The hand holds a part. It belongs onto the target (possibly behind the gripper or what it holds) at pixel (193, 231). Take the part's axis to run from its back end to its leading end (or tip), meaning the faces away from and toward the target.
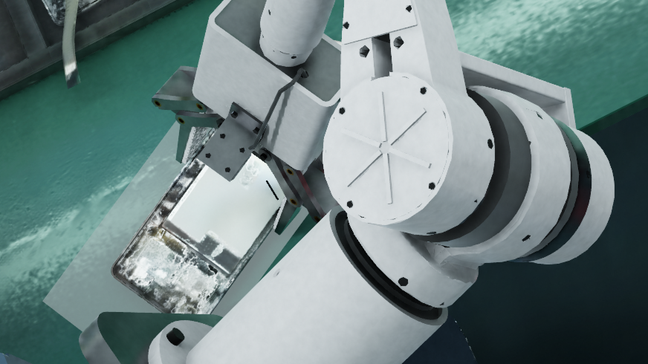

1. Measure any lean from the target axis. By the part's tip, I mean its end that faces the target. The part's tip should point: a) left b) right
b

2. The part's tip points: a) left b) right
a

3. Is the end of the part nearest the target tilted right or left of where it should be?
left

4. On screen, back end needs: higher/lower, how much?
Higher, 5.1°

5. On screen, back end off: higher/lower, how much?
Lower, 5.1°

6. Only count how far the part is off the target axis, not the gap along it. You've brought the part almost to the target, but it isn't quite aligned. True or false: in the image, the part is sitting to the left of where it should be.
False

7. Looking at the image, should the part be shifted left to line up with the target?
Yes

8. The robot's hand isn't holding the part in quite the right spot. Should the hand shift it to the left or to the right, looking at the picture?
It should shift it to the left.

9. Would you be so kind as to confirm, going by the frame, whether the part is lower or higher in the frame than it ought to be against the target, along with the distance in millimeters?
Higher, 8.7 mm
